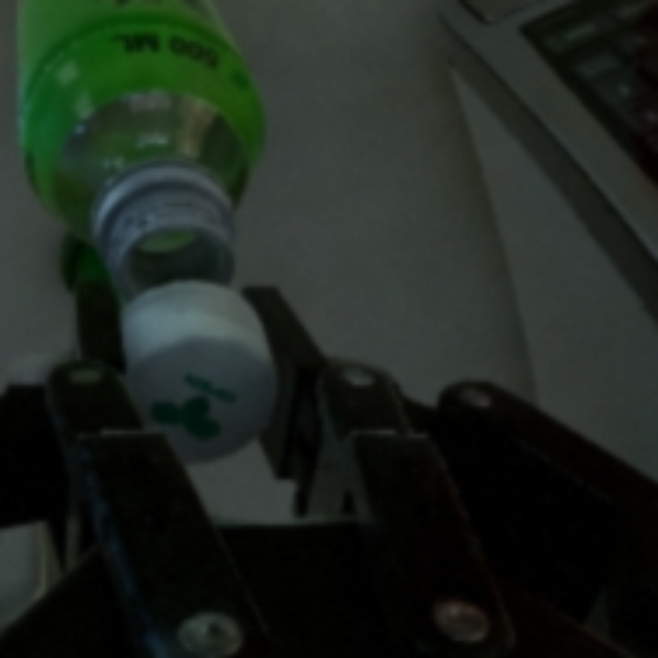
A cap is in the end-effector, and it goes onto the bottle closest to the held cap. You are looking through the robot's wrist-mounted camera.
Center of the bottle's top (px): (175, 273)
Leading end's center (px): (183, 346)
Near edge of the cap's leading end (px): (169, 280)
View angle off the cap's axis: 37°
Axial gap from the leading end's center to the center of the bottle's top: 26.1 mm
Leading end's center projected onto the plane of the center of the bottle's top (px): (165, 260)
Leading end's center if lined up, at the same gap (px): (194, 358)

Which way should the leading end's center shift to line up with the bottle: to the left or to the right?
Right

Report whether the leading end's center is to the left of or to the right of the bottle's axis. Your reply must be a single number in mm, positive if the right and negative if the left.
-1.5

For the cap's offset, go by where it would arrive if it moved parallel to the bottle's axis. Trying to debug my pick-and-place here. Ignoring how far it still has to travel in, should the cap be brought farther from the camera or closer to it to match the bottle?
Farther

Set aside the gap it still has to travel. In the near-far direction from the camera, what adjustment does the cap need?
Move it farther from the camera.
